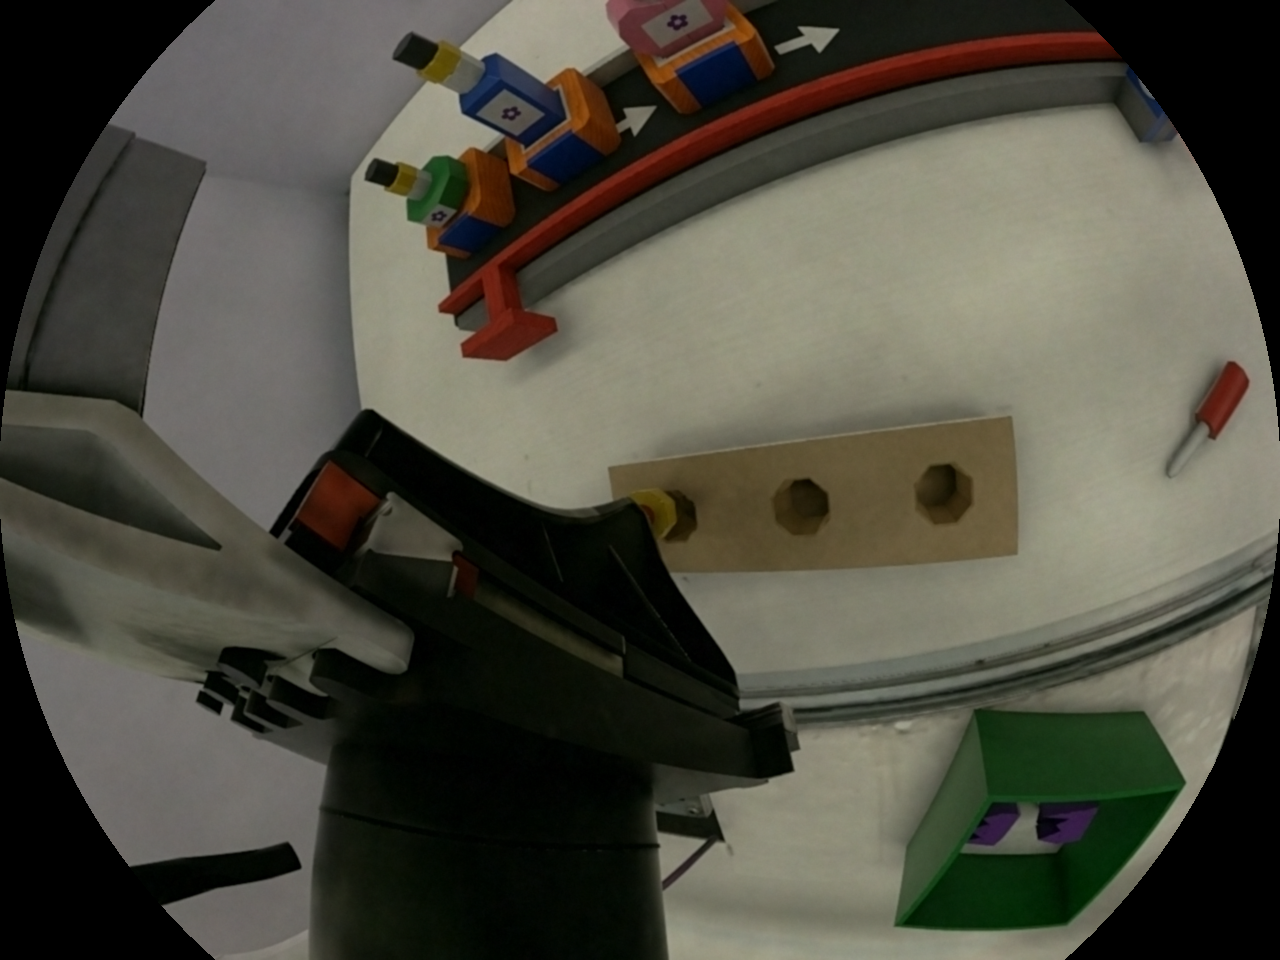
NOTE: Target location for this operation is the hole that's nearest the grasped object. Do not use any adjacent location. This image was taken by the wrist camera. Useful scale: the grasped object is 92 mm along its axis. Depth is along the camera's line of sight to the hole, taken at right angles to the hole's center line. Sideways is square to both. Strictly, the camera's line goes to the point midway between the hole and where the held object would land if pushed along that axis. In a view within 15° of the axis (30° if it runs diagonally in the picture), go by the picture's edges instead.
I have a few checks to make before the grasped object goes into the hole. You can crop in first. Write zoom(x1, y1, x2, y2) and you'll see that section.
zoom(600, 460, 740, 600)
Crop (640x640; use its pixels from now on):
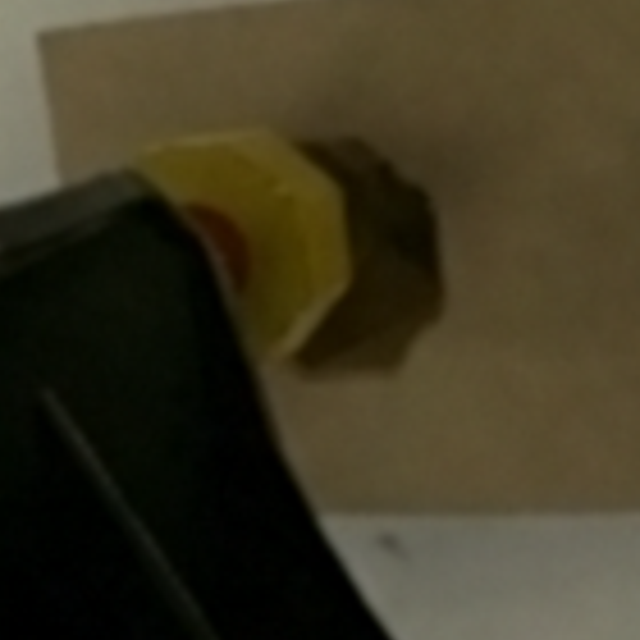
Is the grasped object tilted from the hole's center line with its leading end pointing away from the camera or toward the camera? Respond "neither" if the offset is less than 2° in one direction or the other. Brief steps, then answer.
Leading end at [295, 220]
20 mm back along its center line: [231, 247]
If it were straight, that would be at [198, 259]
The difference has a component of 32.7 px toward the camera
At about 8.99 px/mm, that's 32.7 / 8.99 = 3.6 mm
Its back end leans asin(3.6 / 20) = 10° that way, so its leading end points away from the camera
Answer: away
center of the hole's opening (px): [330, 261]
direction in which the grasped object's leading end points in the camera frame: [0.35, -0.07, 0.93]
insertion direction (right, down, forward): [0.51, -0.13, 0.85]
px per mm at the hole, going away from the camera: 8.3
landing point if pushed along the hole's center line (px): [312, 213]
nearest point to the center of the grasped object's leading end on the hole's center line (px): [313, 269]
